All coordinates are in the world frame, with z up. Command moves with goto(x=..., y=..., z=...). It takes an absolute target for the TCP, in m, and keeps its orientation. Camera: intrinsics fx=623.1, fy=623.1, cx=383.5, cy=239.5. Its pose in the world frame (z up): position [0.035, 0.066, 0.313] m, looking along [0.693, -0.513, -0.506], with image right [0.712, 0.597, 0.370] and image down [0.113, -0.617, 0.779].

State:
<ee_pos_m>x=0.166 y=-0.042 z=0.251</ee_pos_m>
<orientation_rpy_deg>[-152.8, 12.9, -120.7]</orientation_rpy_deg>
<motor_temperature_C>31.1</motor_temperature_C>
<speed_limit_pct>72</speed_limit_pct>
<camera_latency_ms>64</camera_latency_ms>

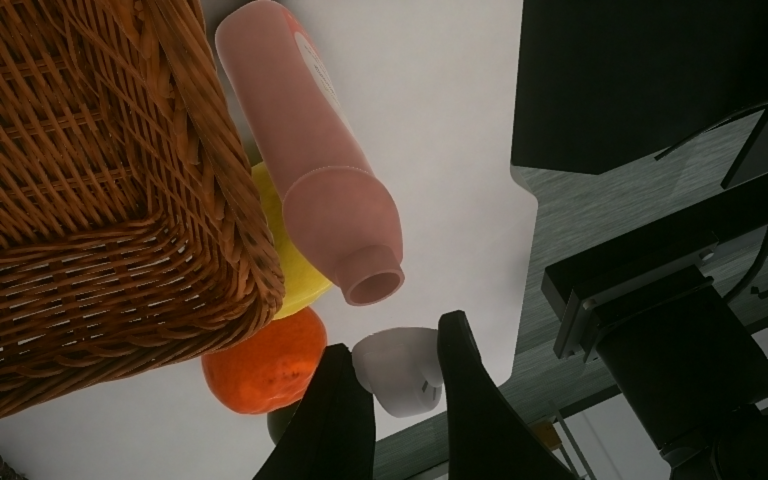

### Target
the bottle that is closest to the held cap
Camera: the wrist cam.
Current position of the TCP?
x=0.166 y=-0.042 z=0.251

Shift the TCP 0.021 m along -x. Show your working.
Now at x=0.166 y=-0.042 z=0.251
Move by x=-0.021 y=0.000 z=0.000
x: 0.166 - 0.021 = 0.145
y: -0.042 + 0.000 = -0.042
z: 0.251 + 0.000 = 0.251
Answer: goto(x=0.145, y=-0.042, z=0.251)

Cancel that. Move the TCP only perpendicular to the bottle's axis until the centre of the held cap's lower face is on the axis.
goto(x=0.165, y=-0.041, z=0.251)
